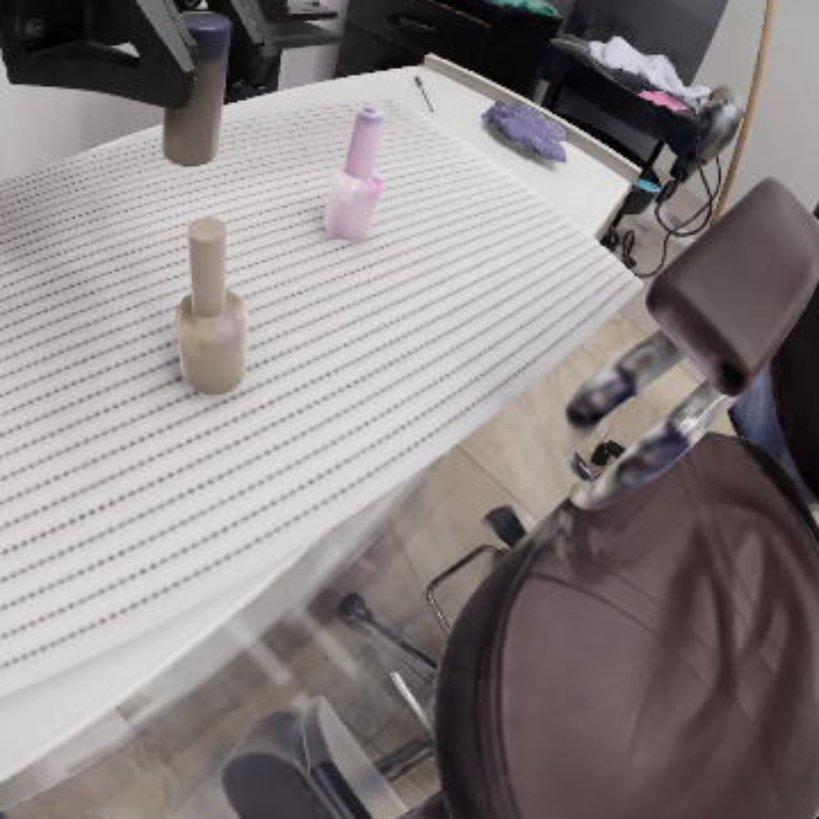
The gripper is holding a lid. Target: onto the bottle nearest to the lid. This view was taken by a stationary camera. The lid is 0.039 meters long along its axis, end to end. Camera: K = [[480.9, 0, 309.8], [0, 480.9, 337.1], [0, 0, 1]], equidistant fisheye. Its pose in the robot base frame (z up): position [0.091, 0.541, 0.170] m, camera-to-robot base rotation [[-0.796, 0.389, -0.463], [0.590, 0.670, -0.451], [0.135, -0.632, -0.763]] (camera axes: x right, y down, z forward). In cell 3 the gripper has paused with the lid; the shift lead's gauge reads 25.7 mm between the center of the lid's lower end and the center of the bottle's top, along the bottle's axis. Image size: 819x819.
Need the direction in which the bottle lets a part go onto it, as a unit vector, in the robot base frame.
[0.00, 0.00, -1.00]
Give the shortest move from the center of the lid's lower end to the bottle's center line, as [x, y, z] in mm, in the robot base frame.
[-3.3, 3.5, 0.0]
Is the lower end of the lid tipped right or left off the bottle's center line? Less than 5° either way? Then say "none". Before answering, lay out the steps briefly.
Lower end at (190, 152)
30 mm back along its center line: (198, 51)
If it were straight, that would be at (191, 47)
The difference has a component of 7.8 px right
At about 4.22 px/mm, that's 7.8 / 4.22 = 1.8 mm
Its top leans asin(1.8 / 30) = 3° that way, so its lower end points left
So: none
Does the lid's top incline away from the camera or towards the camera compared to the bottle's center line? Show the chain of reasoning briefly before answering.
If it were straight, the lid would be seen about 61° from end-on
It's seen about 55° from end-on
Its top leans 61 - 55 = 6° towards the camera, so its lower end points away from the camera
So: towards
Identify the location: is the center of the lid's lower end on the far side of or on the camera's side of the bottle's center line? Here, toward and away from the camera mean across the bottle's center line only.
far side
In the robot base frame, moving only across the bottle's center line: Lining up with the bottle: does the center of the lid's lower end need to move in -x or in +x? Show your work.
Move right ≈ 4.5 mm, along [-0.90, 0.44, 0.00]
Move away from the camera ≈ -1.7 mm, along [-0.44, -0.90, 0.00]
x: 4.5 × -0.9 + -1.7 × -0.44 = -3.3 mm
So: -x
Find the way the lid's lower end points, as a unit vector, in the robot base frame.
[0.01, -0.12, -0.99]
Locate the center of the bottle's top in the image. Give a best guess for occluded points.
(206, 228)
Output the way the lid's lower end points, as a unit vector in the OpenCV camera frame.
[-0.21, 0.55, 0.81]
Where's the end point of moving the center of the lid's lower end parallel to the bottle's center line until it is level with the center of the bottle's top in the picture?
(191, 226)
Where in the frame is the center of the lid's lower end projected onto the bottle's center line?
(206, 154)
